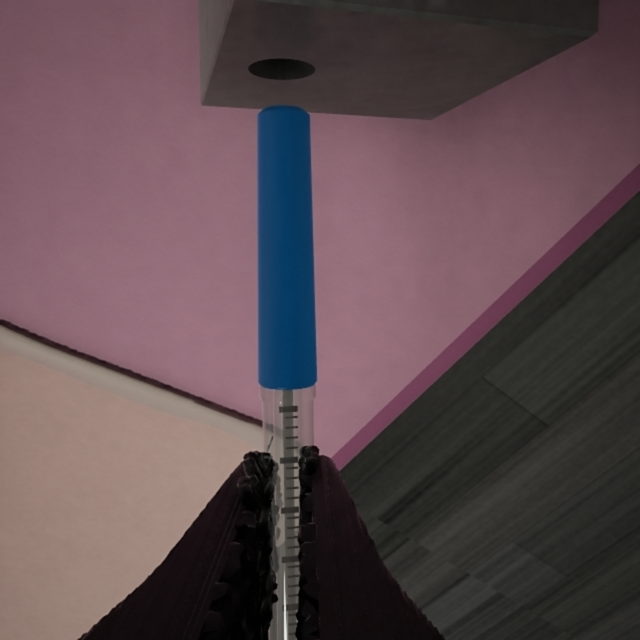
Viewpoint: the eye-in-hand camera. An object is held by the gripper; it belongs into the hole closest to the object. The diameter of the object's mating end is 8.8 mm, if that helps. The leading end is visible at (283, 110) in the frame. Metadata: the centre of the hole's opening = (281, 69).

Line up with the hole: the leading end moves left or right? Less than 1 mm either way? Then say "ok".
ok
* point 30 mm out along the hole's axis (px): (283, 278)
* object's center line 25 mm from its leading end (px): (286, 280)

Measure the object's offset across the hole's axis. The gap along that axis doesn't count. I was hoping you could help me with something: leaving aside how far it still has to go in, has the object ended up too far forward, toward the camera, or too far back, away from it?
back

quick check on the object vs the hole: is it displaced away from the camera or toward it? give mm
away from the camera, 1.5 mm
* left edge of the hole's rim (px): (248, 69)

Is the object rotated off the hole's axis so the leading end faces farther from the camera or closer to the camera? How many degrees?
1° closer

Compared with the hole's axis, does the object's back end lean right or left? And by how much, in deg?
0°
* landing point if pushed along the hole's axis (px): (283, 73)
